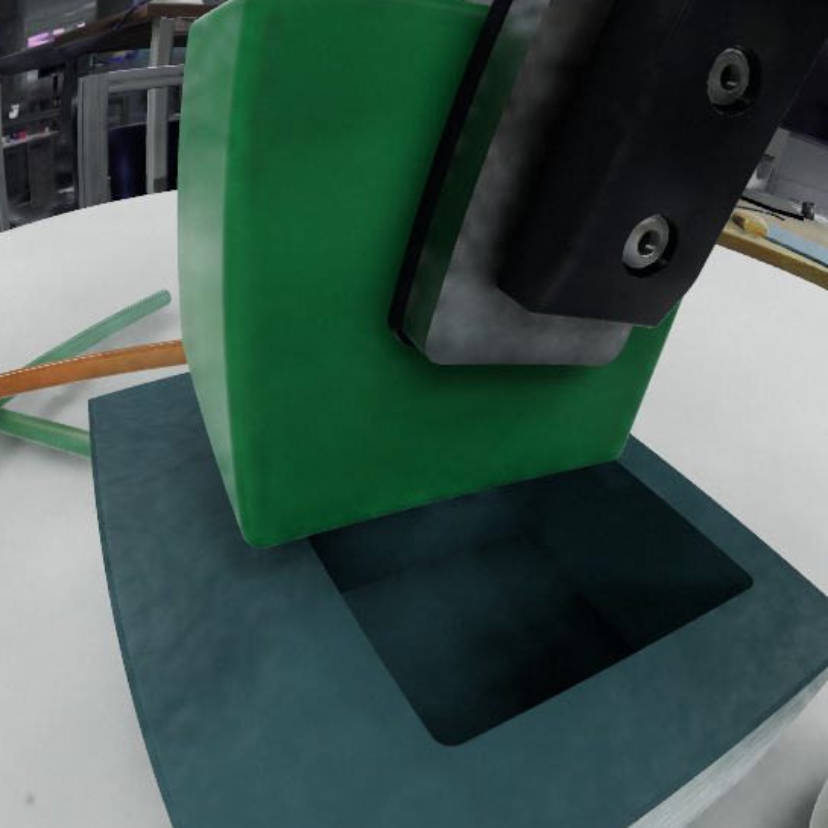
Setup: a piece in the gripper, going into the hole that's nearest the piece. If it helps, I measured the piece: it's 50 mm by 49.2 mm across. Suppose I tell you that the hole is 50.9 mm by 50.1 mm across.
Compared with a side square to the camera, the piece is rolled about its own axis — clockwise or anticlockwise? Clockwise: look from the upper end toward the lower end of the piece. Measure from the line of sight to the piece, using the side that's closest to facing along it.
anticlockwise
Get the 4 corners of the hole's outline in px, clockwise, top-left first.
[270, 470], [548, 406], [758, 583], [443, 753]
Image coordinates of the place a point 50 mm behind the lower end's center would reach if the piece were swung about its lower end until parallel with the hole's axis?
[426, 20]
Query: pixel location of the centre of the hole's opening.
[511, 523]
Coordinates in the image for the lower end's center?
[381, 394]
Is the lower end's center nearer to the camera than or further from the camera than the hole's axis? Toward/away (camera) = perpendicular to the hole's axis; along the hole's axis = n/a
further
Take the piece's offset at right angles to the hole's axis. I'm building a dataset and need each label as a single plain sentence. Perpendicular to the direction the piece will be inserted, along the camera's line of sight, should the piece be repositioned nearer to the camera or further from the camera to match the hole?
It should be repositioned nearer to the camera.
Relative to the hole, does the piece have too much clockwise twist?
Yes.
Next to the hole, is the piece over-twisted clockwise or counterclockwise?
clockwise
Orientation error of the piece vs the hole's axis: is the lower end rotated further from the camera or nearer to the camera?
further
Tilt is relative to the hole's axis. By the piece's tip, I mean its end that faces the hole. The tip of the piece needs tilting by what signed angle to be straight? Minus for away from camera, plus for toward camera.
+3°
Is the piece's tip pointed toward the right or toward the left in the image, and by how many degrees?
Toward the left, 3°
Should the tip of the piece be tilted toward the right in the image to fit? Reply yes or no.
yes
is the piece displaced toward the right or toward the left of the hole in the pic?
toward the left
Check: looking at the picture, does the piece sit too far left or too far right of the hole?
Too far left
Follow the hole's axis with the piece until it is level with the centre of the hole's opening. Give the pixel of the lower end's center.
[378, 455]
